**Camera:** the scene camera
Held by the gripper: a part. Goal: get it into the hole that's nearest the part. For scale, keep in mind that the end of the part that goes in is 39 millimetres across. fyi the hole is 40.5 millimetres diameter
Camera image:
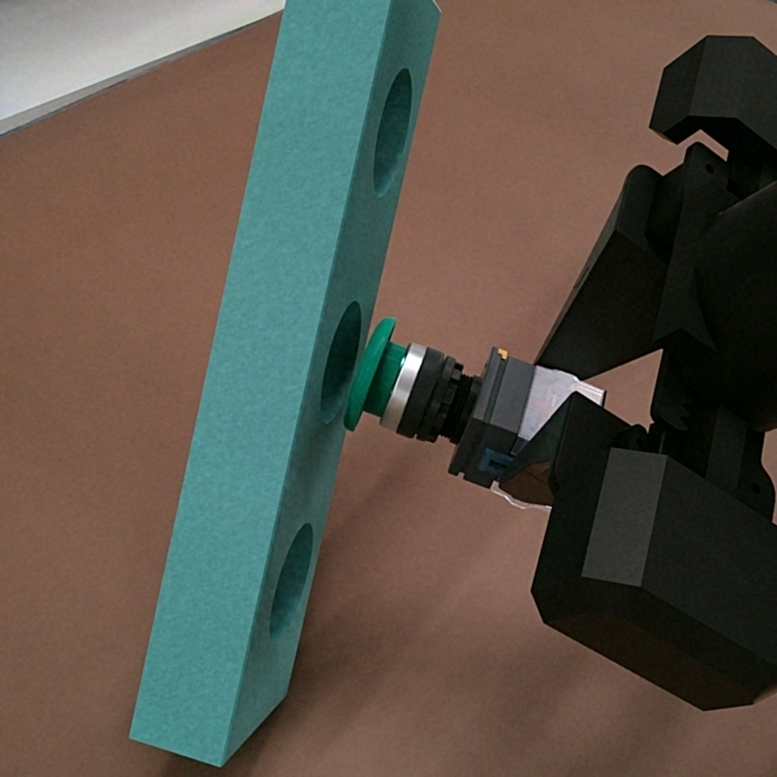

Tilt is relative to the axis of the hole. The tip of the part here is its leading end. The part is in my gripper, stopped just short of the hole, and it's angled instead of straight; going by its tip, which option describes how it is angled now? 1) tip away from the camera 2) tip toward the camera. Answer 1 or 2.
2

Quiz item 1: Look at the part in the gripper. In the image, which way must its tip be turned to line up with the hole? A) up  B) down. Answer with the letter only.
B

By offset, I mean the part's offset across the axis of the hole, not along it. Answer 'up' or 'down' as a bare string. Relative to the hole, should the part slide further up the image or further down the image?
up

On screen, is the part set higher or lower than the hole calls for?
lower

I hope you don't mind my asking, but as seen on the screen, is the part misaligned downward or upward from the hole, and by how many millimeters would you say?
Downward, 0.9 mm
